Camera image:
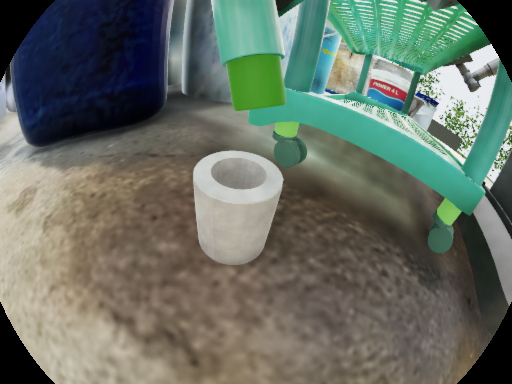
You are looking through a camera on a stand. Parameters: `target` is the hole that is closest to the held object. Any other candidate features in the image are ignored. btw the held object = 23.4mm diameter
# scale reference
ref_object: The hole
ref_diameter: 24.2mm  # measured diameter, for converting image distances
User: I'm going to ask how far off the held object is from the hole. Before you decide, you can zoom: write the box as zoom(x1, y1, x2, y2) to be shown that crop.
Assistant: zoom(100, 0, 390, 290)
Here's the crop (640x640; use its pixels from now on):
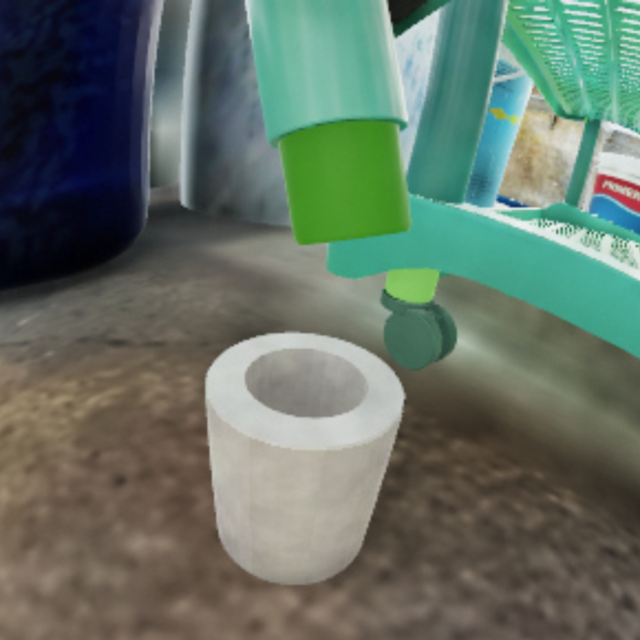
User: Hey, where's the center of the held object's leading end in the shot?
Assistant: (353, 236)
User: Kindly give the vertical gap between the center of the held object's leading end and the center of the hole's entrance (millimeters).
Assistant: 28.2
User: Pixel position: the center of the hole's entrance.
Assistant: (306, 378)
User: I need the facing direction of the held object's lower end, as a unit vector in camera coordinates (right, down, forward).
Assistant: [0.14, 0.87, 0.47]
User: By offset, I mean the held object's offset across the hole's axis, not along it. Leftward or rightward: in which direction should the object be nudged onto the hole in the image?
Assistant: Leftward
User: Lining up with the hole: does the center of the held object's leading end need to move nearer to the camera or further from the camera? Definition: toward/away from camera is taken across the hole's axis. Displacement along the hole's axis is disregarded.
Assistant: nearer
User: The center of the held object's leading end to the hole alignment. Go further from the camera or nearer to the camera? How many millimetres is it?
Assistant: 3.0 mm nearer
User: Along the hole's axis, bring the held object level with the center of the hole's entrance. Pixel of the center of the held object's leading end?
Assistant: (331, 373)
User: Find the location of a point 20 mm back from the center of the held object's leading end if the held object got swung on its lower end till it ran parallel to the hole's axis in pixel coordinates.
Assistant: (373, 121)
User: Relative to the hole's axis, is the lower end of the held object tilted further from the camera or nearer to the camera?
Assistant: nearer
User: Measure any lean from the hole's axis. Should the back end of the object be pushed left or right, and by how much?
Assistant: Right, 17°
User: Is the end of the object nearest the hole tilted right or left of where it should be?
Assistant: right
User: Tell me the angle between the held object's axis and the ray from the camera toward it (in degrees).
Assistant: 87
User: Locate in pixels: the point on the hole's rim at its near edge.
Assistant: (299, 417)
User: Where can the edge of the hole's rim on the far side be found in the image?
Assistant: (312, 348)
